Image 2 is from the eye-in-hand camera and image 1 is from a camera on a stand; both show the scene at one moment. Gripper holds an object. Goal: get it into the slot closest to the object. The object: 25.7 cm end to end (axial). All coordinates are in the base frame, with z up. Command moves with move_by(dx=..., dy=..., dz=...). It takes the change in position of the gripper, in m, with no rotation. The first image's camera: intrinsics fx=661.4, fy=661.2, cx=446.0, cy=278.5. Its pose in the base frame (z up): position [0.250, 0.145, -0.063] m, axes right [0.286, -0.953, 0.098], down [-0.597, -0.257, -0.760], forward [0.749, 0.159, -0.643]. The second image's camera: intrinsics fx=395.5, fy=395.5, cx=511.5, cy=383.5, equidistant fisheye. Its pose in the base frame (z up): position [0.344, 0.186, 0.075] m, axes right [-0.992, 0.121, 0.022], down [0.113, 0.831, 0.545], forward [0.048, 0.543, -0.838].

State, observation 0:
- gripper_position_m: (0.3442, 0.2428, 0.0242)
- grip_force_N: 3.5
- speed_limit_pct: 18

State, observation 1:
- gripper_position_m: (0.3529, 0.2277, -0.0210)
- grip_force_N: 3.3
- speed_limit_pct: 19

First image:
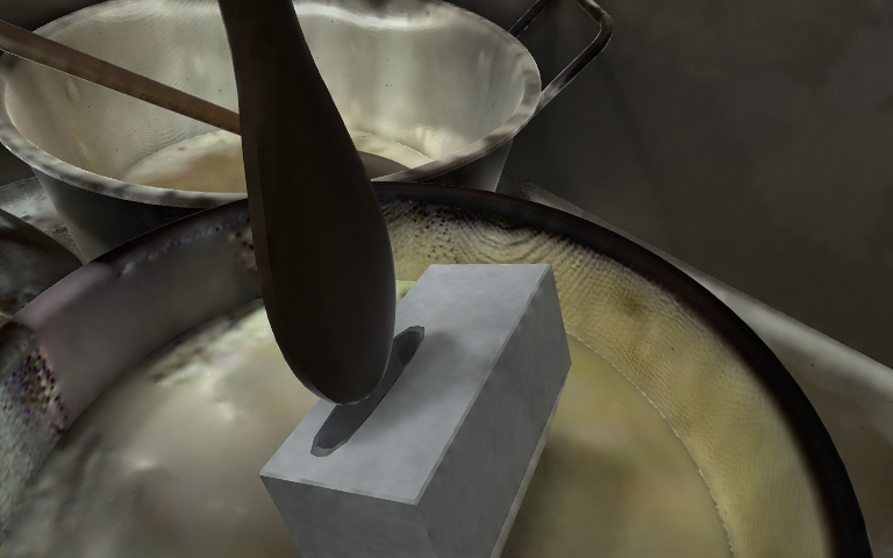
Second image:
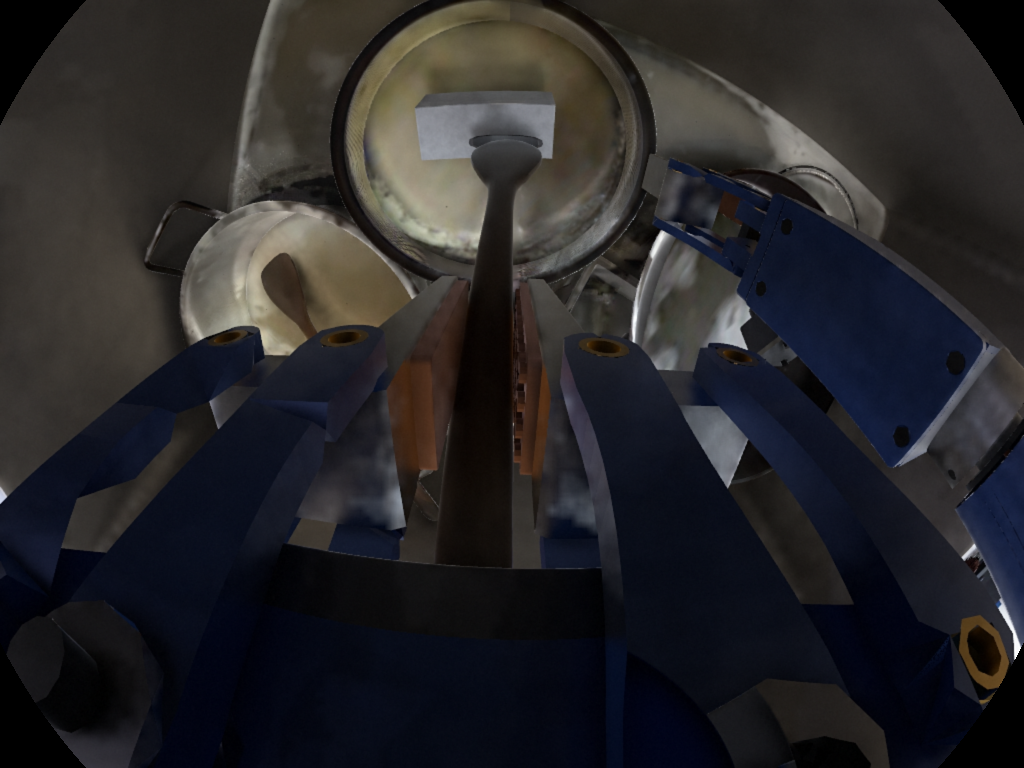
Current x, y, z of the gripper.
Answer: (0.3529, 0.2277, -0.0210)

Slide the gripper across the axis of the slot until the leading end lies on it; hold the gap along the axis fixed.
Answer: move_by(dx=0.0015, dy=-0.0003, dz=0.0000)

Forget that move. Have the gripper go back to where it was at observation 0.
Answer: move_by(dx=-0.0087, dy=0.0151, dz=0.0452)
